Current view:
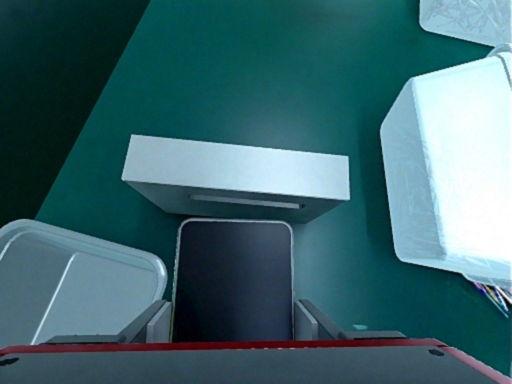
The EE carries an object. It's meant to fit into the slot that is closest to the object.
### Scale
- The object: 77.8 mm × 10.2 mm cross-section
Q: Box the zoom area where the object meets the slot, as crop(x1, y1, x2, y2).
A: crop(130, 150, 340, 360)
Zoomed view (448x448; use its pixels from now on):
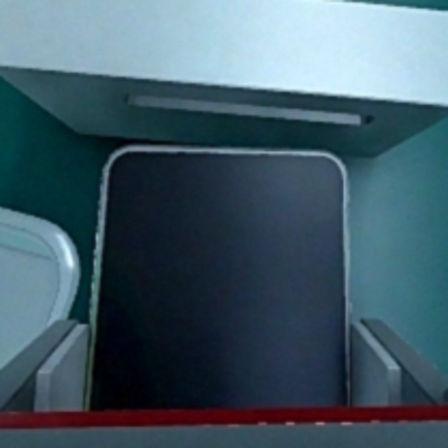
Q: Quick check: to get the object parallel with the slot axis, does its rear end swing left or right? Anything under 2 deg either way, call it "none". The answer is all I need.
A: Left
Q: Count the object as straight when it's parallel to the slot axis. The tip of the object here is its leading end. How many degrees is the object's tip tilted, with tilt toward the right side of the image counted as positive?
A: -3.4°
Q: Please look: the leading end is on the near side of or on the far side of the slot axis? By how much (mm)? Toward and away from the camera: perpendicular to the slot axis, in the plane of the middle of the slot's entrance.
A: Can't tell exactly from this view: somewhere between 1.0 mm to the near side and 12.0 mm to the far side. A closer look or another angle would help.
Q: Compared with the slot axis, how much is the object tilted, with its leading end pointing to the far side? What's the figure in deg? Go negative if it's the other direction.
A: -2.3
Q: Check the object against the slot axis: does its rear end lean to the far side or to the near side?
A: Far side
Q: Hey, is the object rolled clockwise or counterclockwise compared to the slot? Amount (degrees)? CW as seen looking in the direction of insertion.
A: Clockwise, 0.7 deg
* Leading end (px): [228, 147]
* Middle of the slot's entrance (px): [249, 110]
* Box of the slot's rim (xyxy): [118, 93, 377, 125]
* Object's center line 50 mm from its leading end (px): [223, 311]
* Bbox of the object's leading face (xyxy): [119, 143, 332, 151]
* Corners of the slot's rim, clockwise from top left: [118, 93], [377, 116], [367, 125], [126, 104]
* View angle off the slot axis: 76.3 deg
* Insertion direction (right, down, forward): [0.07, -0.96, 0.28]
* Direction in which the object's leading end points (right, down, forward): [0.01, -0.97, 0.24]
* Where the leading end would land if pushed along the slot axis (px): [231, 112]
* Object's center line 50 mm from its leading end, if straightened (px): [213, 312]
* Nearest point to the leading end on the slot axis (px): [246, 146]
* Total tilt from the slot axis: 4.1 deg
